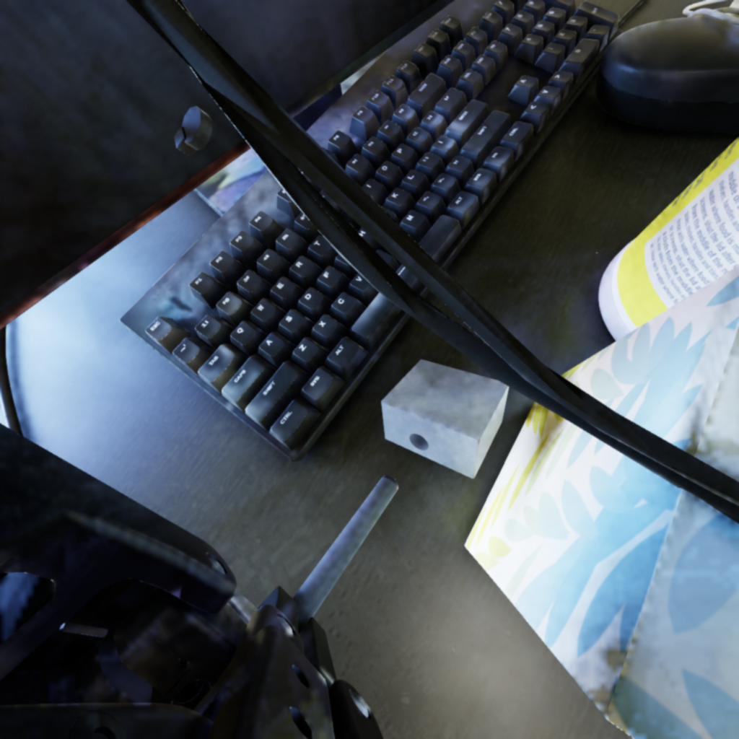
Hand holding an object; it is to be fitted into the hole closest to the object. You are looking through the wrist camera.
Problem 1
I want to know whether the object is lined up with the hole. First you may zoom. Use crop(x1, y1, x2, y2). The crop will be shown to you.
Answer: crop(350, 420, 490, 560)
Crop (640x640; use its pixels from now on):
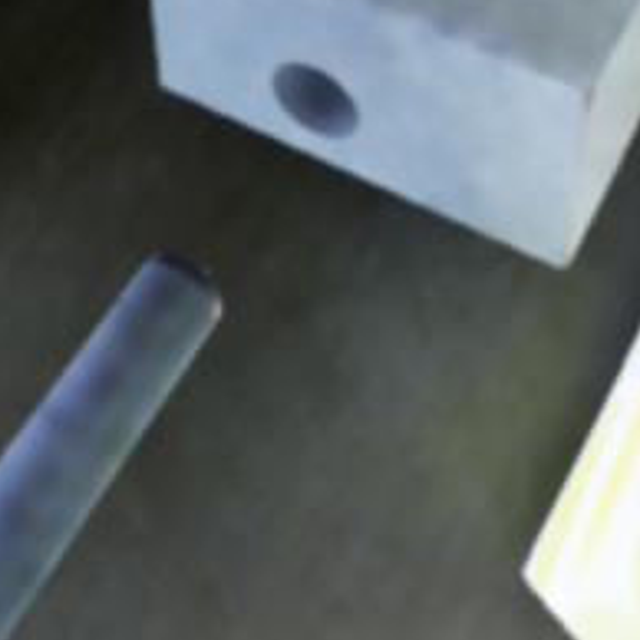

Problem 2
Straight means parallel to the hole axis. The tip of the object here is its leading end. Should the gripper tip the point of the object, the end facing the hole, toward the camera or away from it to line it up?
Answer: Toward the camera

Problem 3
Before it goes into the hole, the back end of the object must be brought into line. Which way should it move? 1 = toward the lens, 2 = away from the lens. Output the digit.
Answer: 2

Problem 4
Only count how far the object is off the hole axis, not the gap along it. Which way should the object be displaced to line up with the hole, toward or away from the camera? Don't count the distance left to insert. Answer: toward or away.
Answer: toward

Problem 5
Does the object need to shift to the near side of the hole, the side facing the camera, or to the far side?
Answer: near
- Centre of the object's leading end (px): (196,269)
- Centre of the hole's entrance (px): (314,101)
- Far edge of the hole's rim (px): (298,123)
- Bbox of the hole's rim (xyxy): [272, 62, 358, 138]
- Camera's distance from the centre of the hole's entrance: 15.3 cm
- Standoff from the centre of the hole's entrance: 20.8 mm
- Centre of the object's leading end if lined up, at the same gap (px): (209,247)
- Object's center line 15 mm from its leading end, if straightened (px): (108,392)
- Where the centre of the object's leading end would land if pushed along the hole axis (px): (299,124)
